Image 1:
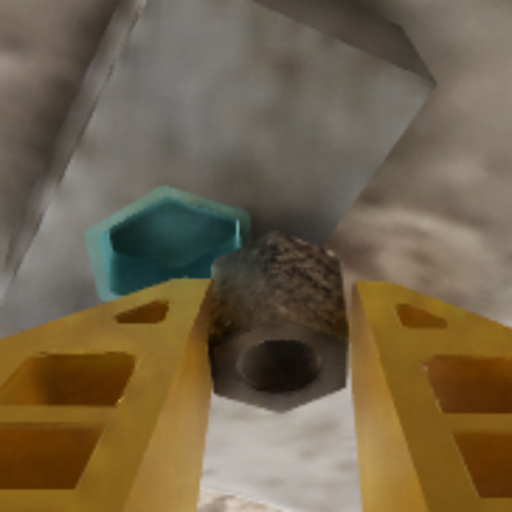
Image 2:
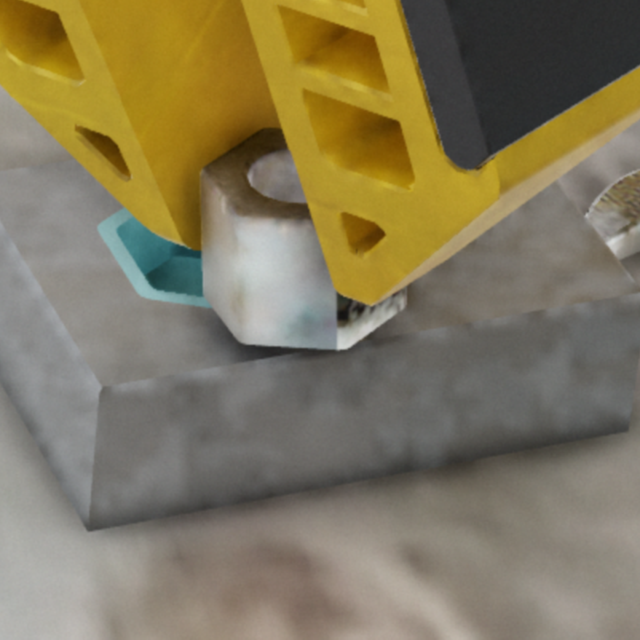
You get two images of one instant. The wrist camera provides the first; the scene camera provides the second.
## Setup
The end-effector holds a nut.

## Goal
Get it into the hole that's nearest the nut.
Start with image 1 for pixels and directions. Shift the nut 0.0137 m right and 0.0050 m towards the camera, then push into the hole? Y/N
No. That move goes the wrong way. Swing the nut's tail end 6° right, pivoting on its leading end. Shift the nut 0.0137 m left and 0.0050 m towards the camera. Then guide it straight in.
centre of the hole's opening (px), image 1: (173, 256)
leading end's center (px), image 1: (277, 283)
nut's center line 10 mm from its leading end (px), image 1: (279, 341)
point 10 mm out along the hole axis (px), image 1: (174, 312)
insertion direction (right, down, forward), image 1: [-0.17, -0.55, 0.82]
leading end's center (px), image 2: (304, 299)
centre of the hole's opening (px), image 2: (220, 244)
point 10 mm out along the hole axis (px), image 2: (228, 160)
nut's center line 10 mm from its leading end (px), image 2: (303, 209)
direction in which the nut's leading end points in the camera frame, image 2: [0.00, 0.87, 0.49]
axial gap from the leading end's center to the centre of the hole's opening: 0.0029 m
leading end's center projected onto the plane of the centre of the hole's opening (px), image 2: (301, 323)
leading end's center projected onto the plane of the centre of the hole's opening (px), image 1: (274, 269)
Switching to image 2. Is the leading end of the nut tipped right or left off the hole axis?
right
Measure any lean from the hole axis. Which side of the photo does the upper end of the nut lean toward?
The left.
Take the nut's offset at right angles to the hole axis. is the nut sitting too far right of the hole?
yes
